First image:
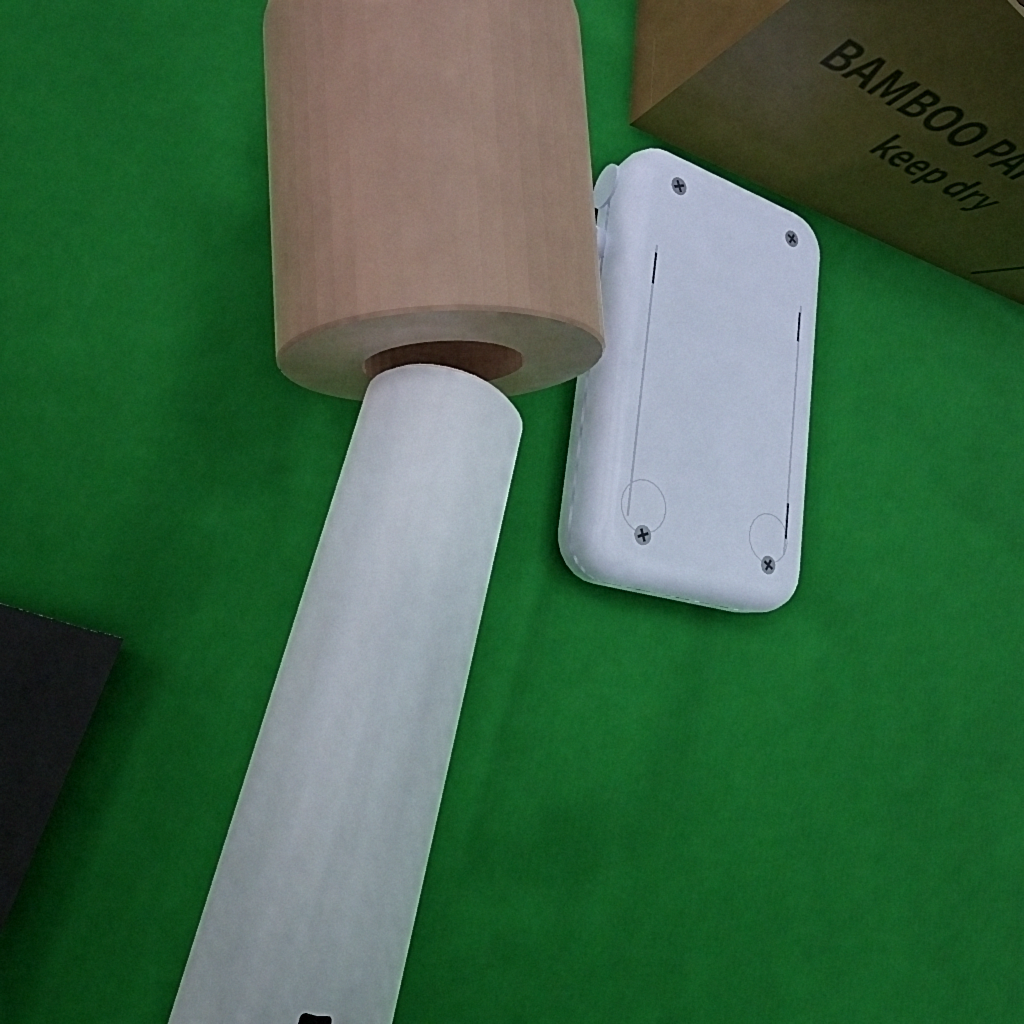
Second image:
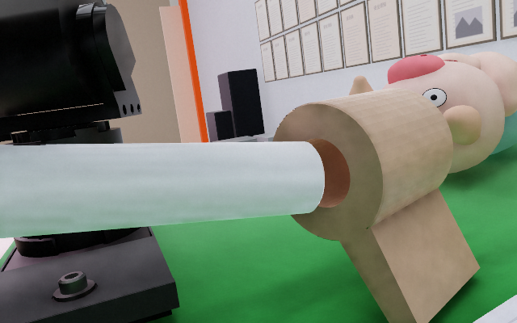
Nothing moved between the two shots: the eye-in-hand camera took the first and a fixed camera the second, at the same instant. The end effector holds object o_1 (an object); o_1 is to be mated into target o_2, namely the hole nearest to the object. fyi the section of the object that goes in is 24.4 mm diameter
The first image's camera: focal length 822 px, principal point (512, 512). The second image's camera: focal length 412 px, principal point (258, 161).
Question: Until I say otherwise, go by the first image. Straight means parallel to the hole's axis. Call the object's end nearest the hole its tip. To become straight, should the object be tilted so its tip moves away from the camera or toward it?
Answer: It should be tilted so its tip moves toward the camera.
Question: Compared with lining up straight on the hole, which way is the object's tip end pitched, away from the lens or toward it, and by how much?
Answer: Away from the lens, 17°
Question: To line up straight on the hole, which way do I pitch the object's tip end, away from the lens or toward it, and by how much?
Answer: Toward the lens, 17°
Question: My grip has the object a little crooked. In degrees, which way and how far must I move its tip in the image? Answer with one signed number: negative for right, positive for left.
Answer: 16°
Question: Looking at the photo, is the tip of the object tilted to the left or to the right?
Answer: To the right.
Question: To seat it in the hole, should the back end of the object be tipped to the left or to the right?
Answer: right
